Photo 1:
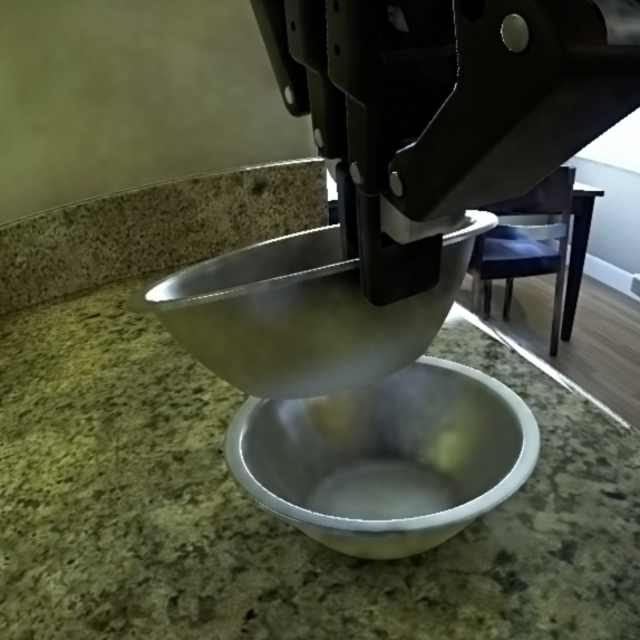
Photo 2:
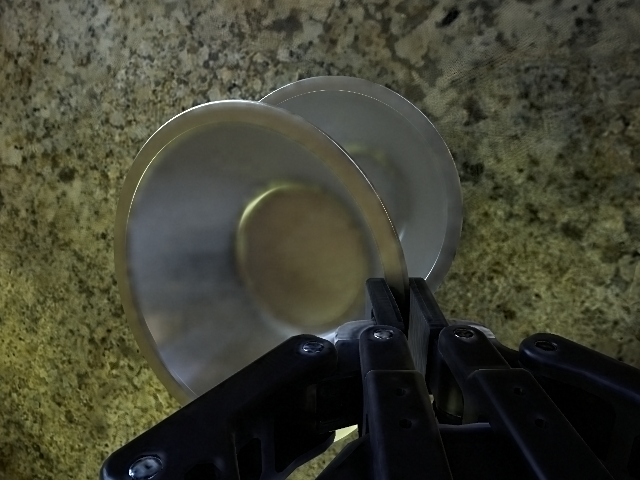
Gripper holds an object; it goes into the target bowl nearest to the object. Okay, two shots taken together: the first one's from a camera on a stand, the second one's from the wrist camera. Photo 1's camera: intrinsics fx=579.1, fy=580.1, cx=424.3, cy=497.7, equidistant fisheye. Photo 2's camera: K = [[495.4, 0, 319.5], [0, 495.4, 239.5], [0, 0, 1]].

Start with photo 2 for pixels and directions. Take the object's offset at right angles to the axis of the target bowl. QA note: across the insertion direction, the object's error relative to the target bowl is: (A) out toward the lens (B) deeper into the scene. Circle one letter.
B
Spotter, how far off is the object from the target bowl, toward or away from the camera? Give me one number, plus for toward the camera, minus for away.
-9.2 mm
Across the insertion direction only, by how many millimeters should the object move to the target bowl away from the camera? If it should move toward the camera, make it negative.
-9.2 mm
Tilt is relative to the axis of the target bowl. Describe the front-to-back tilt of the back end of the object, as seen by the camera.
Leaning away from the camera
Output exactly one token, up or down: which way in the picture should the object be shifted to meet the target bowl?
up
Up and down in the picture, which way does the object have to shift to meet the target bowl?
Up
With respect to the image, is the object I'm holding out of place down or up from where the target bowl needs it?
down
